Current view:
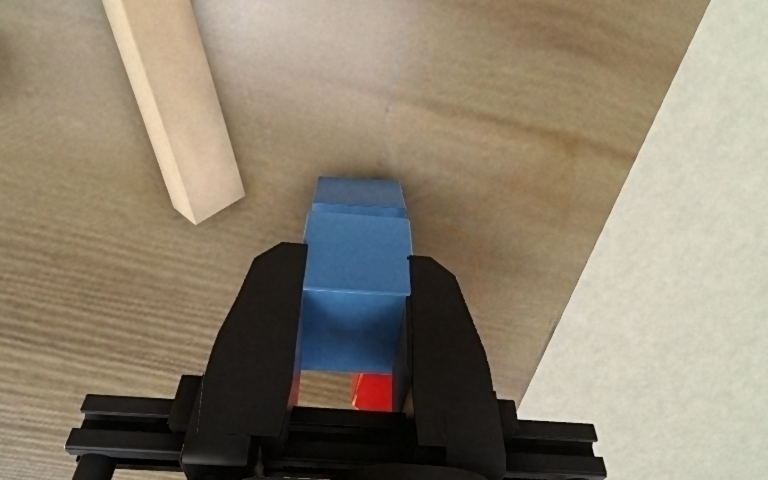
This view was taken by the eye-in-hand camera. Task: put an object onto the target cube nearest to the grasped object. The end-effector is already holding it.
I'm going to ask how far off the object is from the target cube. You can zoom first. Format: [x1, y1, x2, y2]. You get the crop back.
[240, 140, 550, 450]
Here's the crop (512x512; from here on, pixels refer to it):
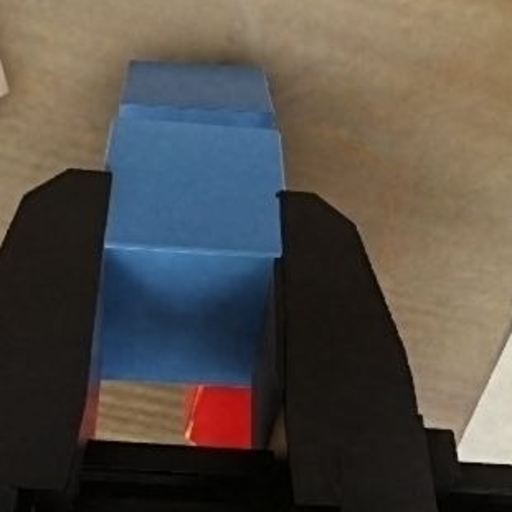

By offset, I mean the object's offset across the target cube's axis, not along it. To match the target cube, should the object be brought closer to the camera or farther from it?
Farther

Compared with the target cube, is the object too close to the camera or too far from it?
Too close

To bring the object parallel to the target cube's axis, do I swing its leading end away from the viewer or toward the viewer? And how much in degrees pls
Away, 14.1°

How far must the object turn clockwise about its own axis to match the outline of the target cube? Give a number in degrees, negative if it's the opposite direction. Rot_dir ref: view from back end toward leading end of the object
-1.1

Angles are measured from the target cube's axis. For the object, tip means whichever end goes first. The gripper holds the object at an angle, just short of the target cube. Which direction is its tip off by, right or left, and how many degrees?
Right, 1.5 degrees

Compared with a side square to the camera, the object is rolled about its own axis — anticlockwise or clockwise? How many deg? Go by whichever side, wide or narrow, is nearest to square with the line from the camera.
Clockwise, 2.1°
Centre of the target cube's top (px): (192,181)
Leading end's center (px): (190,190)
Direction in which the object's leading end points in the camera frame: [-0.01, -0.61, 0.79]

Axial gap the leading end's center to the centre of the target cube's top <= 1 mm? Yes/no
No
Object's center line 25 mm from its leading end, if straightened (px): (190,264)
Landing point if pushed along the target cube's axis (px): (190,148)
